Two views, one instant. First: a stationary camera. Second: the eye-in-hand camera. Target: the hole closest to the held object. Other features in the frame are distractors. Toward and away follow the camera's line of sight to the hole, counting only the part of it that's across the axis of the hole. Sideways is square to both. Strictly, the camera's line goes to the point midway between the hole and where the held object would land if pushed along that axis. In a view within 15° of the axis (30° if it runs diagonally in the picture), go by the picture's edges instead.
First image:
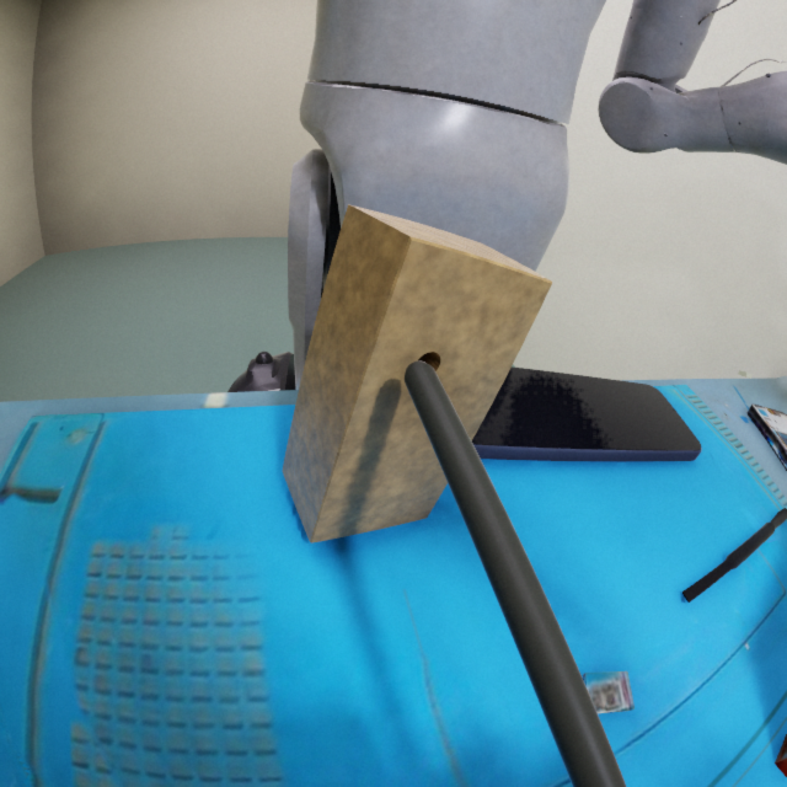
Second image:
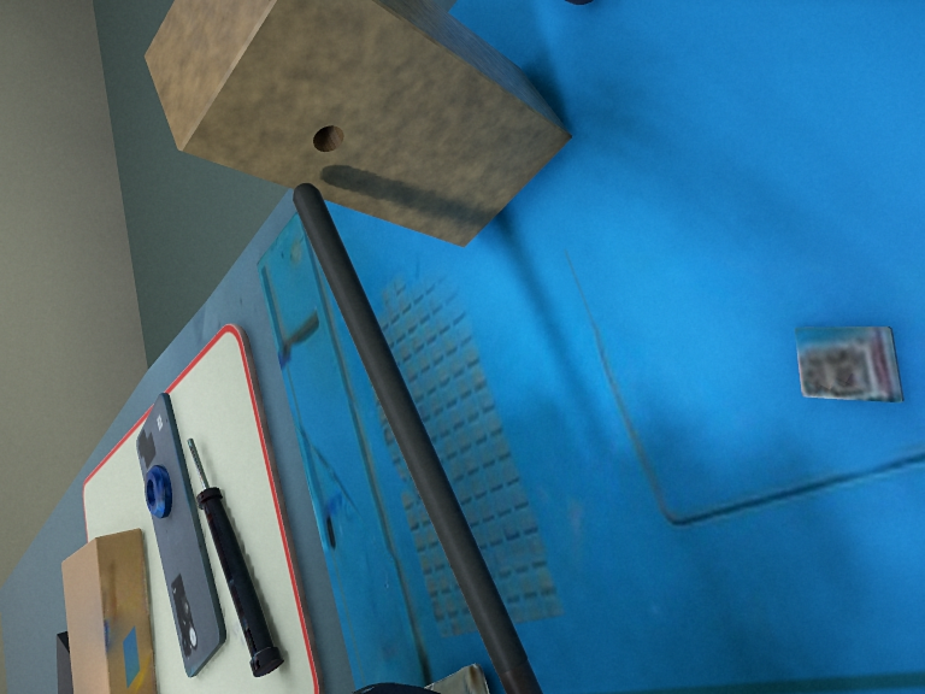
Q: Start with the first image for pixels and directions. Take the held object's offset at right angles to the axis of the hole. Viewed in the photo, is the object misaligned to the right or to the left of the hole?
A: Left
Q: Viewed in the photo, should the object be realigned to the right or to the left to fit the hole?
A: Right
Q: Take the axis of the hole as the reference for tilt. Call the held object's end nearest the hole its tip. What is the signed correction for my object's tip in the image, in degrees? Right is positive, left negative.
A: -12°
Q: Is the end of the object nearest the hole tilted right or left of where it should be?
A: right
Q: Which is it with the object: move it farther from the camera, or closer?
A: Move it farther from the camera, 10 mm.
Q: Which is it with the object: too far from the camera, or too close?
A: Too close to the camera, 10 mm.
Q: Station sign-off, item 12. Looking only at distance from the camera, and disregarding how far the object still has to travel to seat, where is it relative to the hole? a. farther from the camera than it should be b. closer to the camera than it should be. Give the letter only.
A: b
